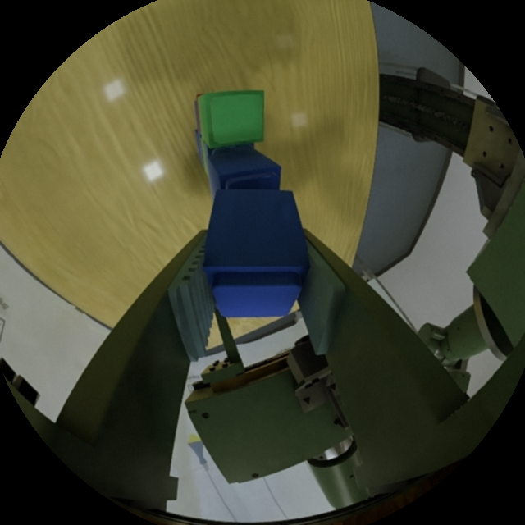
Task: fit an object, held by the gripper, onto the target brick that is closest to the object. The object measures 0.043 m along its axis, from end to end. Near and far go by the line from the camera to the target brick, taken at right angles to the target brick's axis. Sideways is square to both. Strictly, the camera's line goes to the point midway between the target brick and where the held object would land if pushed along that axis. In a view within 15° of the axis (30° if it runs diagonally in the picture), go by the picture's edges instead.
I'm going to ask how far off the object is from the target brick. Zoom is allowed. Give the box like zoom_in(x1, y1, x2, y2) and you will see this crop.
zoom_in(140, 150, 340, 350)
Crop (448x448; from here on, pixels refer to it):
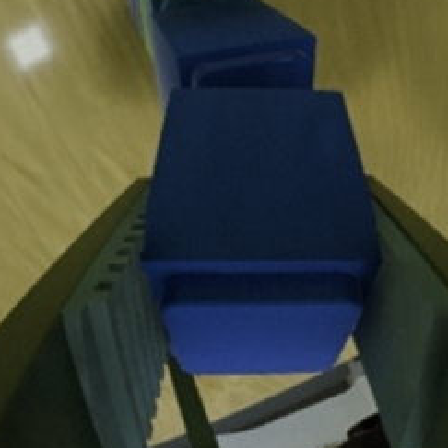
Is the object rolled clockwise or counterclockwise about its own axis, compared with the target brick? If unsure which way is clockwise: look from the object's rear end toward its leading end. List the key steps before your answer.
Across its leading end, its midline runs from (177, 151) to (330, 152)
Matched to the target brick, that would run from (178, 152) to (330, 151)
So it's rolled about 2° clockwise
=> Clockwise
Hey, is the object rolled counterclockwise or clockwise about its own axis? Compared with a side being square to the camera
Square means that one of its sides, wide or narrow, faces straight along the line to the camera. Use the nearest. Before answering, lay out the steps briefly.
Across its leading end, its midline runs from (177, 151) to (330, 152)
Square to the camera, that would run from (178, 153) to (330, 149)
So it's rolled about 3° clockwise
=> Clockwise
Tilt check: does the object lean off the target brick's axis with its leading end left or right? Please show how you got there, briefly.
Leading end at (254, 150)
30 mm back along its center line: (257, 272)
If it were straight, that would be at (318, 249)
The difference has a component of 63.2 px left
At about 6.07 px/mm, that's 63.2 / 6.07 = 10.4 mm
Its rear end leans asin(10.4 / 30) = 20° that way, so its leading end points right
=> Right
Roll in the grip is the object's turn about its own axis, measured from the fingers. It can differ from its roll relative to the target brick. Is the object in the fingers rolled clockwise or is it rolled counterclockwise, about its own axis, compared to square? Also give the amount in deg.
Clockwise, 1°
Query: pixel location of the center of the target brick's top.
(258, 116)
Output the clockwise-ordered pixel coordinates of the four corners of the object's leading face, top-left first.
(170, 87), (342, 90), (319, 202), (184, 201)
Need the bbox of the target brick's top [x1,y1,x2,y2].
[194, 54, 316, 177]
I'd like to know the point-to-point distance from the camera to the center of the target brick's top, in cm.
10.0 cm
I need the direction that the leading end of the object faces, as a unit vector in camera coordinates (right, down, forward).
[-0.05, -0.82, 0.58]
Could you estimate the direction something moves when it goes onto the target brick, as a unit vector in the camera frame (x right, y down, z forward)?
[-0.38, -0.69, 0.62]
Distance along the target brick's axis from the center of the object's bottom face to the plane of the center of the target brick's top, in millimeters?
9.5 mm
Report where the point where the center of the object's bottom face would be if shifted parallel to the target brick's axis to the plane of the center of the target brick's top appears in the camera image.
(239, 128)
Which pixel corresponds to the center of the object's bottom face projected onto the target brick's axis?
(274, 137)
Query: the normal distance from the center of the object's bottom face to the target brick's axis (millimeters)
5.1 mm
